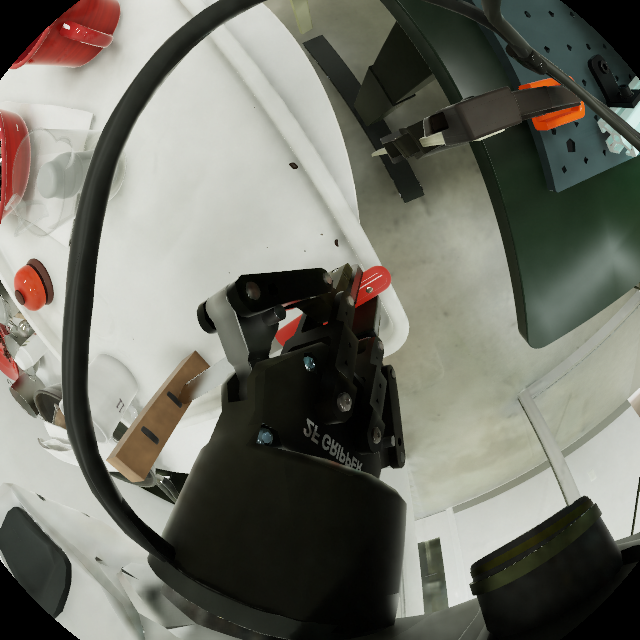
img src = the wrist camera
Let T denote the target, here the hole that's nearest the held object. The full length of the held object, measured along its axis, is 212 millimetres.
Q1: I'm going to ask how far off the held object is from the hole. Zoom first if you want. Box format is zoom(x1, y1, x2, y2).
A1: zoom(140, 340, 240, 440)
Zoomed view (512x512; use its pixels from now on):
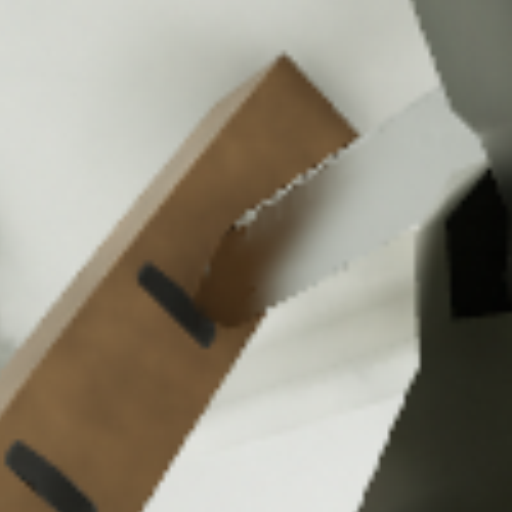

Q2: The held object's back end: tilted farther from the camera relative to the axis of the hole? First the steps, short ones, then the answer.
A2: If it were straight, the held object would be seen about 36° from end-on
It's seen about 40° from end-on
Its back end leans 40 - 36 = 4° farther from the camera, so its leading end points closer to the camera
Answer: yes

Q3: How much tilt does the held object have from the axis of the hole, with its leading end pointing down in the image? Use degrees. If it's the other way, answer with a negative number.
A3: +2

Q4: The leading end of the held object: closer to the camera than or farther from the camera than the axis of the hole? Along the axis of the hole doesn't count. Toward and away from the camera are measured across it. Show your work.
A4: Leading end at (198, 312), hole at (178, 303)
Gap along the axis ≈ 1.7 mm
Pushed straight in, it lands at (194, 315)
Its miss has a component of 8.0 px farther from the camera
Scale that way ≈ 4.21 px/mm
Offset = 8.0 / 4.21 = 1.9 mm
Answer: farther
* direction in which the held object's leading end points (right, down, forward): [-0.82, 0.51, 0.27]
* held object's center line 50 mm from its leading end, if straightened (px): (353, 223)
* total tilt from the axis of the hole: 5 deg
